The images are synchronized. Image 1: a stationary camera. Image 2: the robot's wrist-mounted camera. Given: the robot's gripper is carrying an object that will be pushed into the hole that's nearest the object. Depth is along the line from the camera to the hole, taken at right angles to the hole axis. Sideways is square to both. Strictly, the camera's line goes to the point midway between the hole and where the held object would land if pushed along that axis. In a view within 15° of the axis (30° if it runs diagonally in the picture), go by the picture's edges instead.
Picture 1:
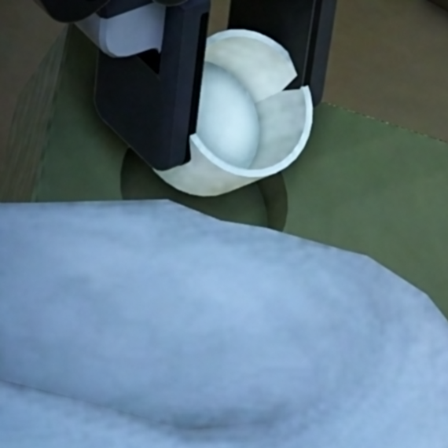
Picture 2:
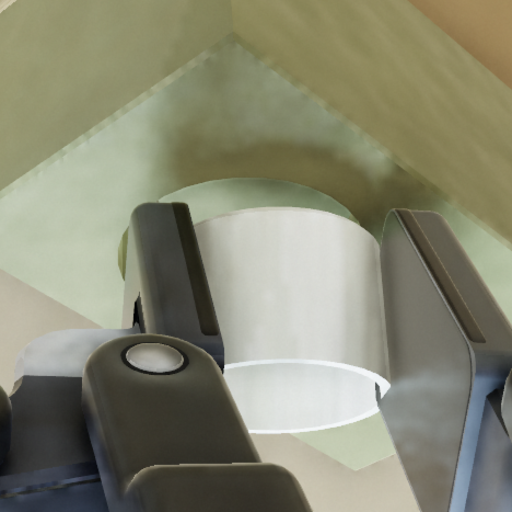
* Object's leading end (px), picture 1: [197, 125]
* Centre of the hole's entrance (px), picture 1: [205, 191]
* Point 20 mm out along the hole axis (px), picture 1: [244, 147]
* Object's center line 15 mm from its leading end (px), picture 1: [236, 107]
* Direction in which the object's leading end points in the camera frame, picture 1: [-0.52, 0.18, 0.83]
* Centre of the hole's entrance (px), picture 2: [241, 257]
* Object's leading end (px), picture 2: [269, 250]
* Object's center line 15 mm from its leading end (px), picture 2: [276, 369]
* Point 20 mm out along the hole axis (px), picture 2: [249, 391]
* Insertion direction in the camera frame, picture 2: [0.02, -0.75, 0.66]
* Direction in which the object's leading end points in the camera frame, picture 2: [0.01, -0.88, 0.48]
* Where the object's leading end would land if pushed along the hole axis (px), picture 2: [266, 208]
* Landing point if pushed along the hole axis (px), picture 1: [185, 140]

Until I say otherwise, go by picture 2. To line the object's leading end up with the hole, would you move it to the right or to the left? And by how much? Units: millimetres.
Left, 3.6 mm

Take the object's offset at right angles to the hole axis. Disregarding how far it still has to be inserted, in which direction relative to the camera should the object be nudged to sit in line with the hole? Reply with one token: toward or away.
away

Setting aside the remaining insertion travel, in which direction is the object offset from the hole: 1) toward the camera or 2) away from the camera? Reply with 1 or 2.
1

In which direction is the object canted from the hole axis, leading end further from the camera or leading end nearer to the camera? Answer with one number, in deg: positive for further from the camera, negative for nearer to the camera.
-13

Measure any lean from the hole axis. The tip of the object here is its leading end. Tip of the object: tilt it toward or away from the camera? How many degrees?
Away, 13°
